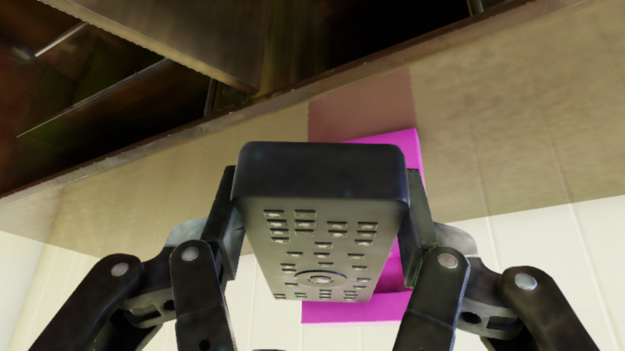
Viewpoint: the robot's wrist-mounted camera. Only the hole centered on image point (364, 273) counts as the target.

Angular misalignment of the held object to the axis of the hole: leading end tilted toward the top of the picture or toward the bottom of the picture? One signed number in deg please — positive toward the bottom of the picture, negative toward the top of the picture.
3
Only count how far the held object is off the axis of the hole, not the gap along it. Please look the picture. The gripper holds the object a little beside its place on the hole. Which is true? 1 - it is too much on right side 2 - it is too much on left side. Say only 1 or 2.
2
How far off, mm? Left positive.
25 mm
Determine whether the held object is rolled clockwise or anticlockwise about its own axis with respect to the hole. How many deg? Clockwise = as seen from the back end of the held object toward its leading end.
Clockwise, 1°
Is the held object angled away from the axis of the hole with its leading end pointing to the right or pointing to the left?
Left
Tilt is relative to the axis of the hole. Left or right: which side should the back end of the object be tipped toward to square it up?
Left
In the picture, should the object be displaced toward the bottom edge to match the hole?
No
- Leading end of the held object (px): (321, 283)
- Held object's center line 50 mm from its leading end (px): (321, 256)
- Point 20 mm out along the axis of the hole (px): (355, 265)
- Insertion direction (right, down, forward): [0.37, 0.44, 0.82]
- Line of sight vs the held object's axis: 16°
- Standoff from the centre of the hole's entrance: 10 mm
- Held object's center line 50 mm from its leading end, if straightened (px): (287, 262)
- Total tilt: 20°
